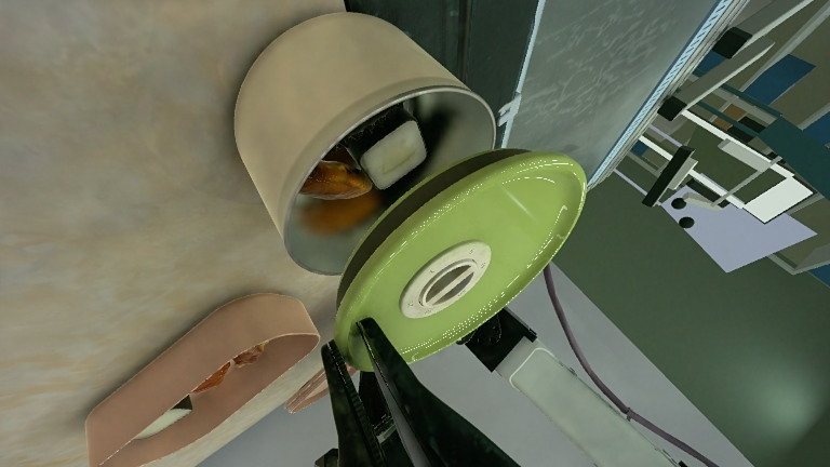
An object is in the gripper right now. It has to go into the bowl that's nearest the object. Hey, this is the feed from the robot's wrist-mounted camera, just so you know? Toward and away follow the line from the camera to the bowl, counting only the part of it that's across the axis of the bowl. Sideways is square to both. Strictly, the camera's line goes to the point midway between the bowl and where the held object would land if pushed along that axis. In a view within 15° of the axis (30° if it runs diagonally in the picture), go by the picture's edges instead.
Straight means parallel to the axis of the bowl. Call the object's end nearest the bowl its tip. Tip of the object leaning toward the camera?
No
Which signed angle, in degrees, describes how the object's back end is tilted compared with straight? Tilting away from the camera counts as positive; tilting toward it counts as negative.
-10°
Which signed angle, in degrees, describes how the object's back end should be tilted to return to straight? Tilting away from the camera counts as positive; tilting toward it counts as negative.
+10°
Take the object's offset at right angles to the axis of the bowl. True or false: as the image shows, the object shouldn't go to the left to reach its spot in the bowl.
False
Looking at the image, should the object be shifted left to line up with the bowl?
Yes
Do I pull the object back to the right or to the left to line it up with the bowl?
left
